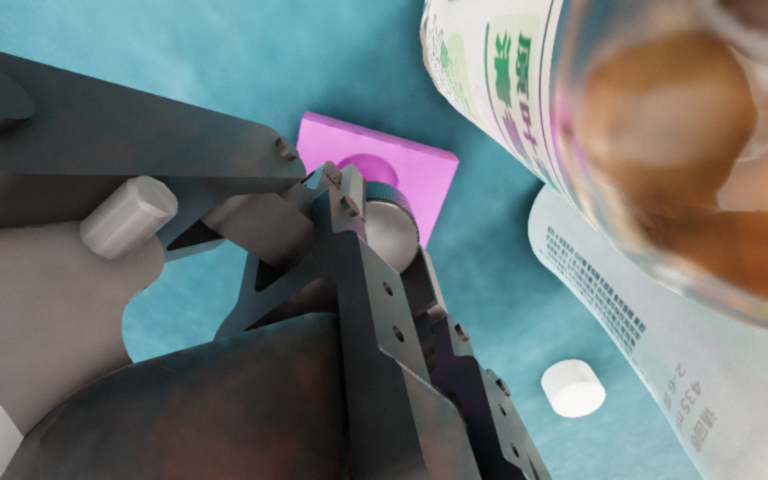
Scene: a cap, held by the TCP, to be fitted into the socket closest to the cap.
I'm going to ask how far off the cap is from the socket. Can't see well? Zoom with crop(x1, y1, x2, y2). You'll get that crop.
crop(280, 100, 460, 280)
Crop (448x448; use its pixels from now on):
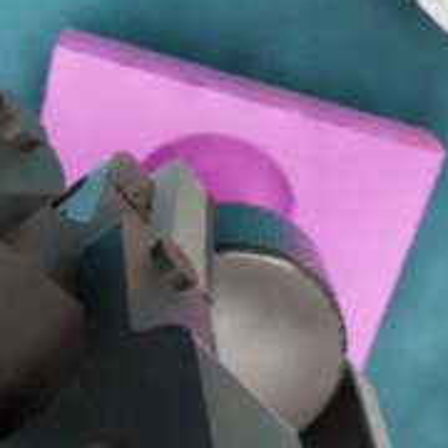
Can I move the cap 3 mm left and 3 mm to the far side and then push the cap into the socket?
No. Swing the cap's tail end 2° to the far side, pivoting on its leading end. Then make that move, and guide it straight in.
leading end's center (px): (226, 302)
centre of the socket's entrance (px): (209, 218)
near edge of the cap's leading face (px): (226, 200)
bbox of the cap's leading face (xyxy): [119, 200, 331, 395]
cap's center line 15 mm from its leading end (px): (231, 350)
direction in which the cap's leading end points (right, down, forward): [-0.07, -0.45, 0.89]
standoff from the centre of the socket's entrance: 39 mm
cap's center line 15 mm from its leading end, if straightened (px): (228, 354)
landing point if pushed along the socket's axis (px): (224, 204)
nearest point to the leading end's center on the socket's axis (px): (208, 319)
